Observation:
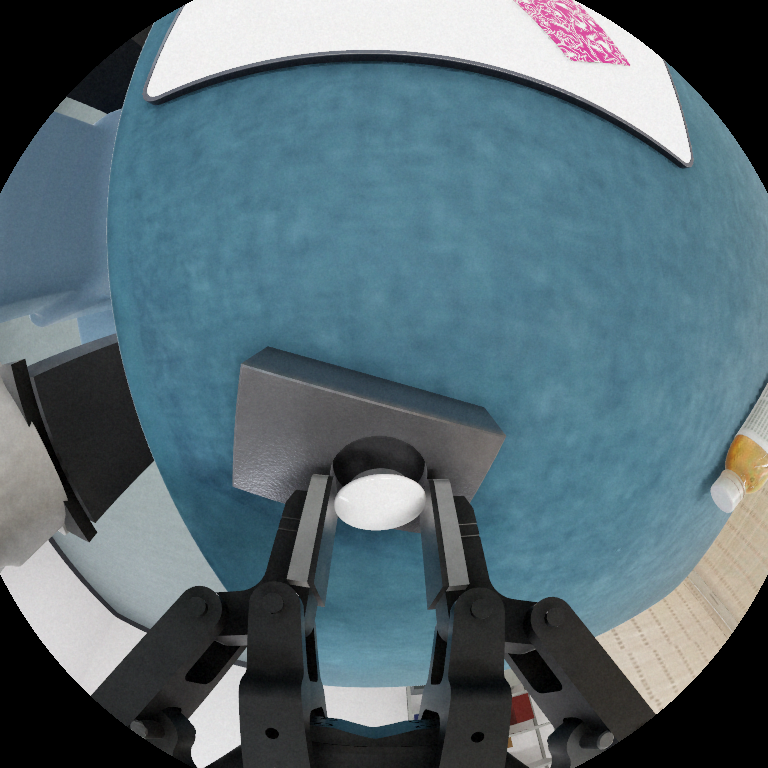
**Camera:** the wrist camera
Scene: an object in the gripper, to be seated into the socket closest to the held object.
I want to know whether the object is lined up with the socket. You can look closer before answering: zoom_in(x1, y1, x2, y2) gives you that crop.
zoom_in(290, 390, 470, 570)
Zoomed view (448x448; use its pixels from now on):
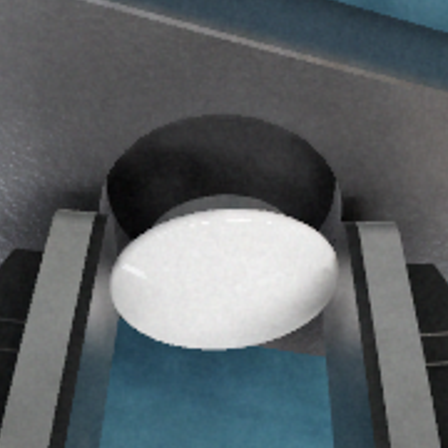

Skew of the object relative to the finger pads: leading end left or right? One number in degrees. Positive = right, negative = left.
-6

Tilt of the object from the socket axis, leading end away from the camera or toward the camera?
toward

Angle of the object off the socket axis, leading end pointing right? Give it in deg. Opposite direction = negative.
-4

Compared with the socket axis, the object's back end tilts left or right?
right
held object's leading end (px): (220, 244)
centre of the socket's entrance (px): (221, 218)
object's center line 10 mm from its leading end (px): (227, 305)
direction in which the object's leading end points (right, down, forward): [-0.09, -0.51, 0.86]
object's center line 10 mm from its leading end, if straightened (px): (221, 296)
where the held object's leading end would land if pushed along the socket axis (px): (220, 221)
